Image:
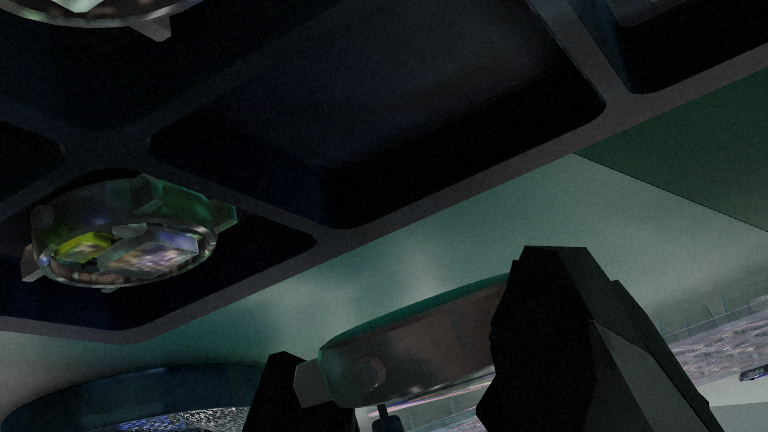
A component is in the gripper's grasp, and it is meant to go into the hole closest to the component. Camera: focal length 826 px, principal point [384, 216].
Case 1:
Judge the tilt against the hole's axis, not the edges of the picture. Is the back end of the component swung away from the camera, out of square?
Yes
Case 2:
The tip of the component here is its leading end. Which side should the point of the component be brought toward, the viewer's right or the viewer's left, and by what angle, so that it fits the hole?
The viewer's right, 5°
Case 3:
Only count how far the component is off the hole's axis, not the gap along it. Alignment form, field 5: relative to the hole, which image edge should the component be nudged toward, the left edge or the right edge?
Right edge
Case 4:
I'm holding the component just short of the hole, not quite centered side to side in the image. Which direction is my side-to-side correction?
Rightward.
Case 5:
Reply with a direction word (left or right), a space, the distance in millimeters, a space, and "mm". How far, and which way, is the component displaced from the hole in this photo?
left 3 mm
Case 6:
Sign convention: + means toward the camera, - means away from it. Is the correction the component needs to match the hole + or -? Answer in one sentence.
The correction is -.
